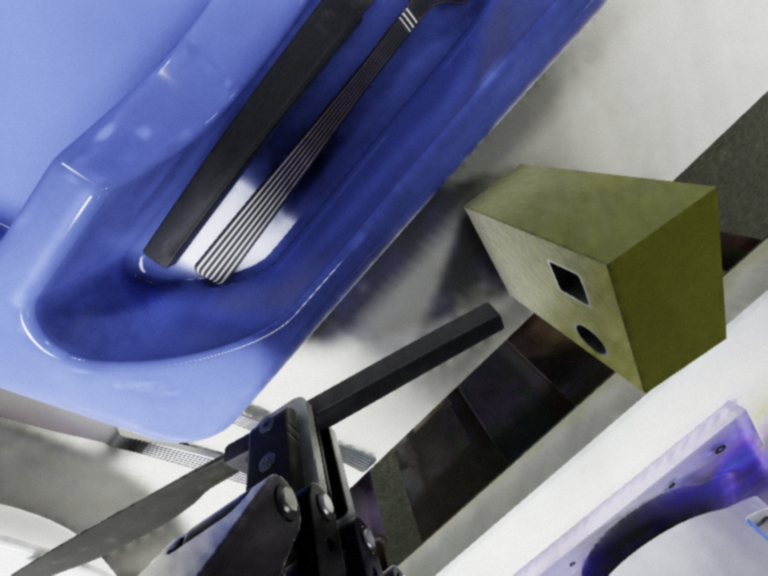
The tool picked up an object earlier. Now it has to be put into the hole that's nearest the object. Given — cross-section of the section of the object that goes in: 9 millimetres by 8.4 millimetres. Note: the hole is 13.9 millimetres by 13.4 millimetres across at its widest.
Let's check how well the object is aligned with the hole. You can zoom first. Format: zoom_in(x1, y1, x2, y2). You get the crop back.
zoom_in(430, 170, 650, 390)
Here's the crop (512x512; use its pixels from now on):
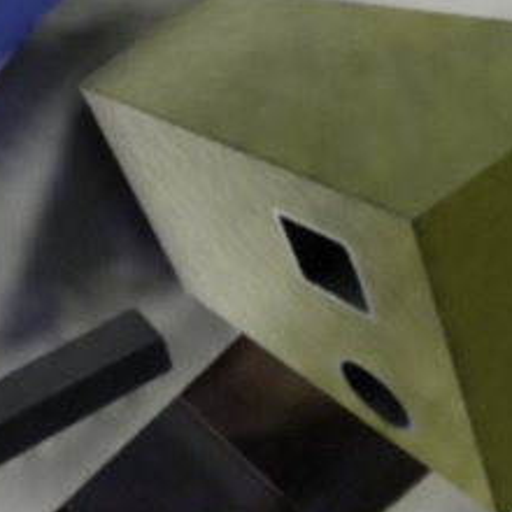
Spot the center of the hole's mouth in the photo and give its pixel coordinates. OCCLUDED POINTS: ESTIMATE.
(323, 263)
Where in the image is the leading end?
(154, 337)
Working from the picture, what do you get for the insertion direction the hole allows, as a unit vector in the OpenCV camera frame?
[0.80, -0.59, -0.05]
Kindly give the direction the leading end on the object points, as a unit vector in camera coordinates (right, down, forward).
[0.87, -0.50, -0.04]
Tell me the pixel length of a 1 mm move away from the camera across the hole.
2.8
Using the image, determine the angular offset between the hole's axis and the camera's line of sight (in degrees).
68.7
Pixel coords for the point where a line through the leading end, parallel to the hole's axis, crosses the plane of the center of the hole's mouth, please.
(283, 244)
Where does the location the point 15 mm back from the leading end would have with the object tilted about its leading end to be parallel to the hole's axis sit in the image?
(76, 393)
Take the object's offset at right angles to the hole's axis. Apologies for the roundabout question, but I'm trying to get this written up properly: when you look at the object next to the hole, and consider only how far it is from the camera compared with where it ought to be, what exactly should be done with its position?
Move it closer to the camera
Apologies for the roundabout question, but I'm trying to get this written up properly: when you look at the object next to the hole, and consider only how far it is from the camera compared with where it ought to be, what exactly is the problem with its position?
It's too far from the camera
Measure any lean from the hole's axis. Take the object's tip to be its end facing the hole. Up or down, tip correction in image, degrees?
Up 6.2°
